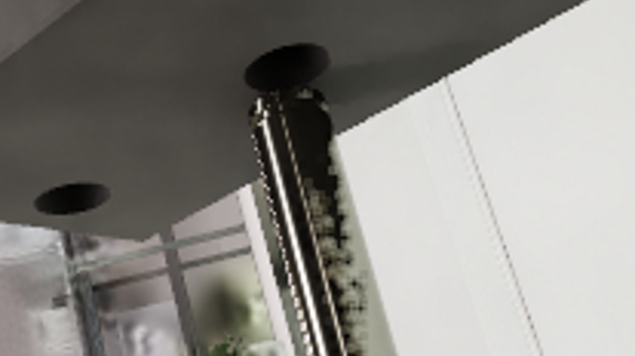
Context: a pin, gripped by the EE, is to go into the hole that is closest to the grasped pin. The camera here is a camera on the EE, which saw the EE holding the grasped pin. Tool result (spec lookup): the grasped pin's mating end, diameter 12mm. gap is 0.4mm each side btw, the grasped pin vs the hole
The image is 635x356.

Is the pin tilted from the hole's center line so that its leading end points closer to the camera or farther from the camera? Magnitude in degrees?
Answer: 2° farther
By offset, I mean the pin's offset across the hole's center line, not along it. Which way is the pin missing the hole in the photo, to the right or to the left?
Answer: It's missing it to the left.
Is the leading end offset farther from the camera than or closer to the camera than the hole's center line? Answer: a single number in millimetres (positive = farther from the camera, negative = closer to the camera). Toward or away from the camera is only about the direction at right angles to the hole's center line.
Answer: 8.1
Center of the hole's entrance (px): (287, 68)
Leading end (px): (285, 105)
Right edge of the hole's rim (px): (330, 56)
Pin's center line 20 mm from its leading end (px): (318, 226)
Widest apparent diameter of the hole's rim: 90 px
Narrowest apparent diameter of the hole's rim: 43 px
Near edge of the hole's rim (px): (281, 47)
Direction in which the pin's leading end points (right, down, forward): [-0.25, -0.92, 0.30]
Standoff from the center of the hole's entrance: 1.5 mm
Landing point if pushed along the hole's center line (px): (283, 96)
